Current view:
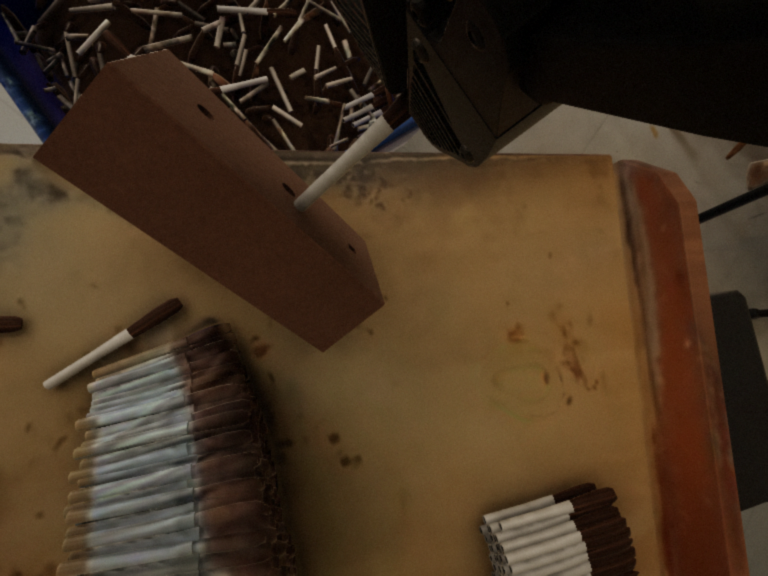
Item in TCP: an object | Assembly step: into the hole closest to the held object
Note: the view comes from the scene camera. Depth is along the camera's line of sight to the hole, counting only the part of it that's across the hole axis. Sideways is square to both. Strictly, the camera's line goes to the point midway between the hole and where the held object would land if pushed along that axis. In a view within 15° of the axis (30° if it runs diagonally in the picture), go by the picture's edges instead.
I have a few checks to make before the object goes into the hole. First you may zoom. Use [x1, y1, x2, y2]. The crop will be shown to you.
[240, 120, 370, 250]
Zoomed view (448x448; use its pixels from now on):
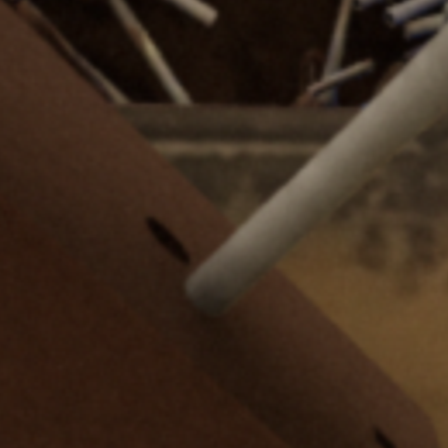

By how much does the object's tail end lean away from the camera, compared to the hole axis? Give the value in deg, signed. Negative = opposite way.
-7

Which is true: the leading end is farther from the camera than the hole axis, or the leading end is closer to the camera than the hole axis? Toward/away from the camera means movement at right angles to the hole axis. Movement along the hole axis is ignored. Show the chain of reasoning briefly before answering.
Leading end at [202, 299], hole at [168, 240]
Gap along the axis ≈ 1.0 mm
Pushed straight in, it lands at [194, 306]
Its miss has a component of 26.2 px closer to the camera
Scale that way ≈ 2.69 px/mm
Offset = 26.2 / 2.69 = 9.7 mm
Final answer: closer
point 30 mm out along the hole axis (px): [383, 37]
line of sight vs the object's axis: 67 degrees
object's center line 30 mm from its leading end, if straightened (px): [431, 87]
